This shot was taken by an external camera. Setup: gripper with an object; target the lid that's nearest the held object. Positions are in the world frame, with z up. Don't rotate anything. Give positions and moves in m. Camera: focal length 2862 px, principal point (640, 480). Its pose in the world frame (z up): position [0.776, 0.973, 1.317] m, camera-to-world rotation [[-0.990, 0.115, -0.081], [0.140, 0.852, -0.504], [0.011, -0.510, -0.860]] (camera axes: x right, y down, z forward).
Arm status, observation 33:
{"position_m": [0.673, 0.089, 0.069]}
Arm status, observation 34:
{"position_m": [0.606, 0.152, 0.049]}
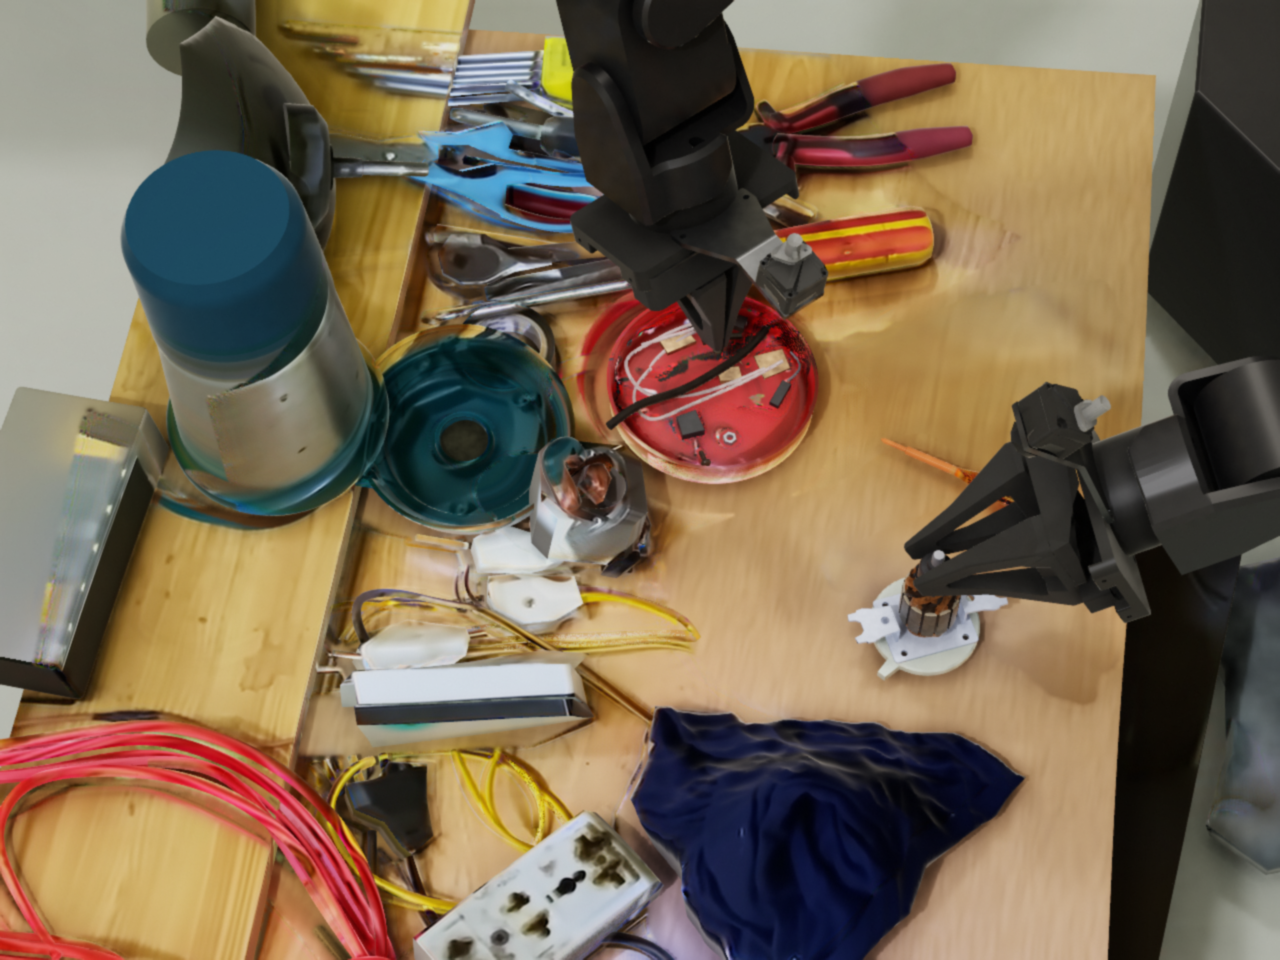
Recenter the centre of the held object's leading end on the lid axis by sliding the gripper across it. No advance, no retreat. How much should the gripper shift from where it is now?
[0.005, 0.015, 0.000]

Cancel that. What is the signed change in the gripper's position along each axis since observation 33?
[-0.067, 0.063, -0.020]

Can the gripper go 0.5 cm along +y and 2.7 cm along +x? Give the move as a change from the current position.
[0.027, 0.005, 0.000]
